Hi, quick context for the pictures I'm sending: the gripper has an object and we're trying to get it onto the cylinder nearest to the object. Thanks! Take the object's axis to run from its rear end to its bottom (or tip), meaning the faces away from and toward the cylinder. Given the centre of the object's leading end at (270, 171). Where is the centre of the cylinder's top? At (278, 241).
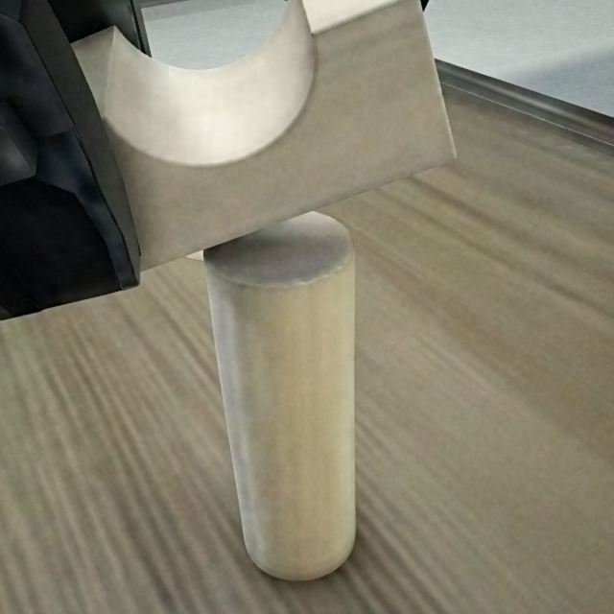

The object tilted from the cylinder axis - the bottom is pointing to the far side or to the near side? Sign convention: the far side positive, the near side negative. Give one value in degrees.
13

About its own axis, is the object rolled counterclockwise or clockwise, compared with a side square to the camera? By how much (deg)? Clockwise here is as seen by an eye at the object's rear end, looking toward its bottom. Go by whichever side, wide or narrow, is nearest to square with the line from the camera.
Clockwise, 10 deg

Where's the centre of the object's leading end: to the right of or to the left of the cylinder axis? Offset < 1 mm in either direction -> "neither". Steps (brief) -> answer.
Bottom at (270, 171), cylinder at (278, 241)
Gap along the axis ≈ 14.9 mm
Pushed straight on, it lands at (276, 242)
Its miss has a component of 1.3 px left
Scale that way ≈ 5.16 px/mm
Offset = 1.3 / 5.16 = 0.3 mm
So: neither

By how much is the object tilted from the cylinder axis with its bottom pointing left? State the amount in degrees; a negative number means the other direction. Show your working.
Bottom at (270, 171)
20 mm back along its center line: (225, 78)
If it were straight, that would be at (261, 59)
The difference has a component of 36.8 px left
At about 6.15 px/mm, that's 36.8 / 6.15 = 6.0 mm
Its rear end leans asin(6.0 / 20) = 17° that way, so its bottom points right
So: -17

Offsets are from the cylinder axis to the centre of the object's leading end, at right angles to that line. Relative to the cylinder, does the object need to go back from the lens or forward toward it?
Back from the lens, 0.6 mm.
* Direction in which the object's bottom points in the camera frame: [0.32, 0.60, 0.73]
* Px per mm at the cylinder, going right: 5.2
